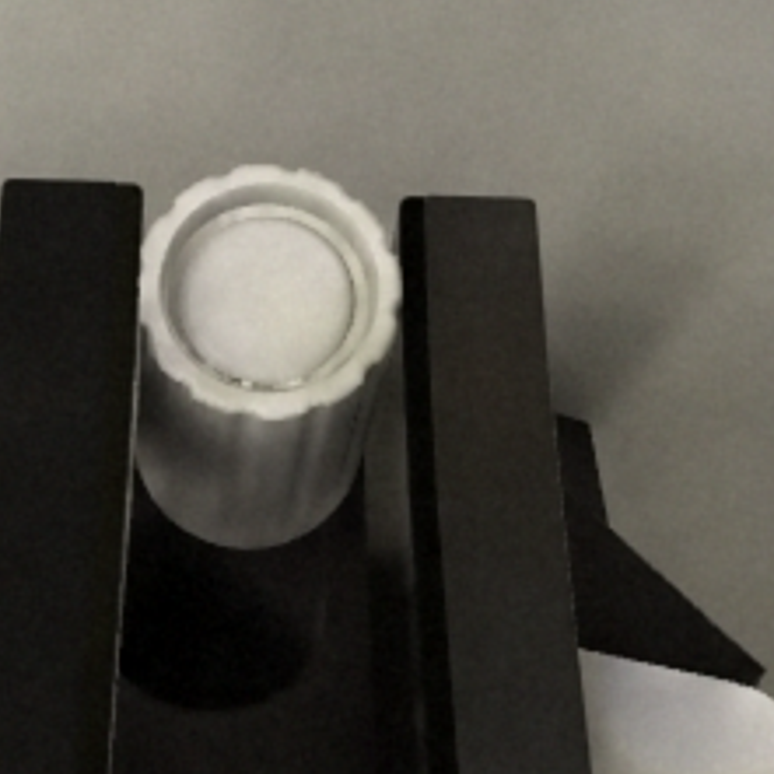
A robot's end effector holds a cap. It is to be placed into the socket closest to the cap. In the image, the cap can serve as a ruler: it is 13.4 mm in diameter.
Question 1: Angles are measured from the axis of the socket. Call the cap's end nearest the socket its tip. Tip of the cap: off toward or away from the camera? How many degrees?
Away, 16°
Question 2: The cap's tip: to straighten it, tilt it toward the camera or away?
Toward, by 16°.
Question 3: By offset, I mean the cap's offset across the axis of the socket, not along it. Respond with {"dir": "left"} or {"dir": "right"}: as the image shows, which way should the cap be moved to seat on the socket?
{"dir": "left"}
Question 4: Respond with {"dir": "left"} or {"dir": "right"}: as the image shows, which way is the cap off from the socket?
{"dir": "right"}
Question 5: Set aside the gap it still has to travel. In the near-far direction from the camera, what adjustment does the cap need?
Move it nearer the camera.
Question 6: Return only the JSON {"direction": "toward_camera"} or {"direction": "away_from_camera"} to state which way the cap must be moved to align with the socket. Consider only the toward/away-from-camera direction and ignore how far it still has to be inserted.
{"direction": "toward_camera"}
